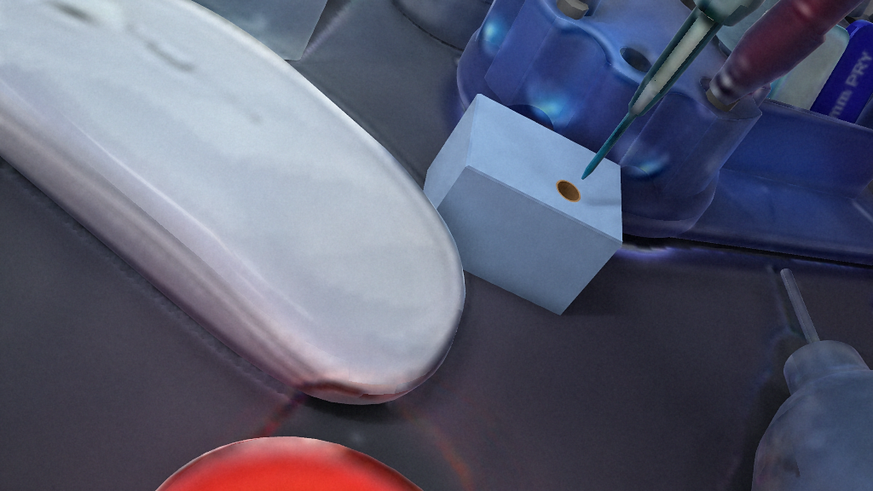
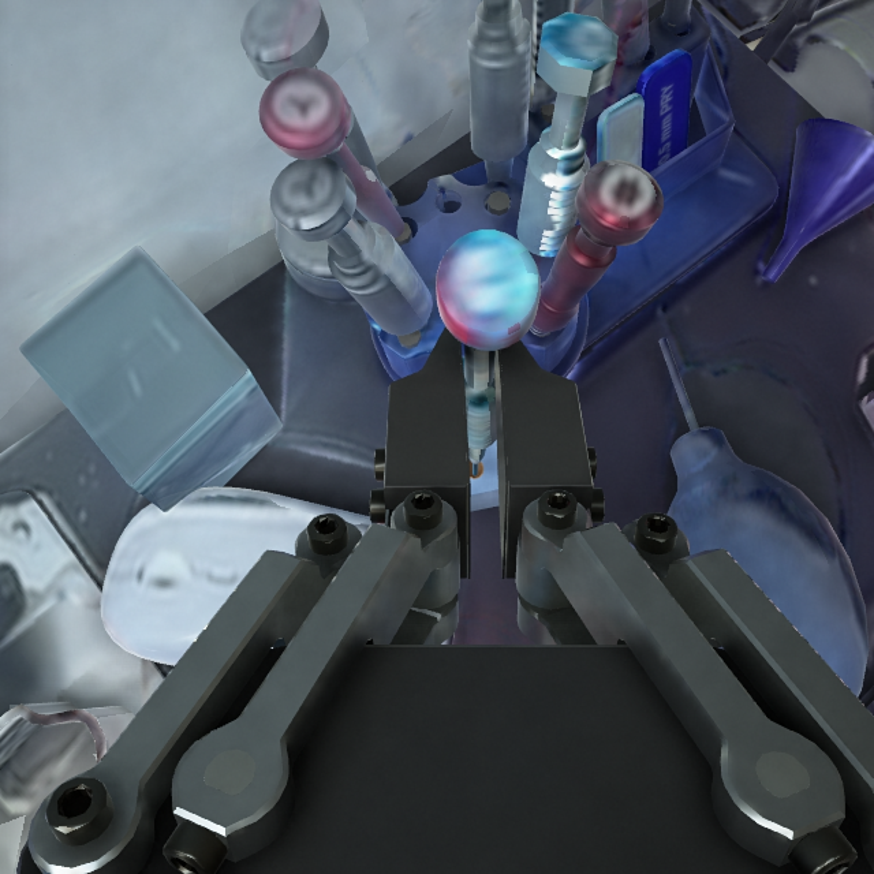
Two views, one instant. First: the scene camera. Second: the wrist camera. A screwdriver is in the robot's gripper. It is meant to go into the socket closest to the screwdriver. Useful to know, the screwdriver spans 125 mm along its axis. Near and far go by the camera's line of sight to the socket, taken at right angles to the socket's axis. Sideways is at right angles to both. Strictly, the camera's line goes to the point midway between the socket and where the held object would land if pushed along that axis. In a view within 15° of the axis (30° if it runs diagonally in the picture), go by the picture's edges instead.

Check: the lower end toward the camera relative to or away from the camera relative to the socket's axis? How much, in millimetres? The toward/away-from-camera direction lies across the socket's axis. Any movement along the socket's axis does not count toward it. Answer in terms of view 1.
Toward, 3.6 mm
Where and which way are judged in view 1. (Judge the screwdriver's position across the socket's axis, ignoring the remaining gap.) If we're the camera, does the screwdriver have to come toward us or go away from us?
away from us
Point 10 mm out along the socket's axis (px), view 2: (474, 460)
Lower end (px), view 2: (475, 475)
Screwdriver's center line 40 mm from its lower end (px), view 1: (703, 20)
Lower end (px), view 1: (582, 178)
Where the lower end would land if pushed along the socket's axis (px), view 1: (565, 200)
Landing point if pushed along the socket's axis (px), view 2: (474, 480)
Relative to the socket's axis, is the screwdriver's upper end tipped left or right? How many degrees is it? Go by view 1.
Left, 1 degree
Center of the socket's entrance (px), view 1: (568, 190)
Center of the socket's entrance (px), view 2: (474, 468)
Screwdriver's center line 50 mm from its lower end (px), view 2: (476, 420)
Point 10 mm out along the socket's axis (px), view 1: (595, 157)
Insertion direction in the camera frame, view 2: [0.03, 0.29, 0.96]
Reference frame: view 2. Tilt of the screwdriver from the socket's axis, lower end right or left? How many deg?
0 degrees
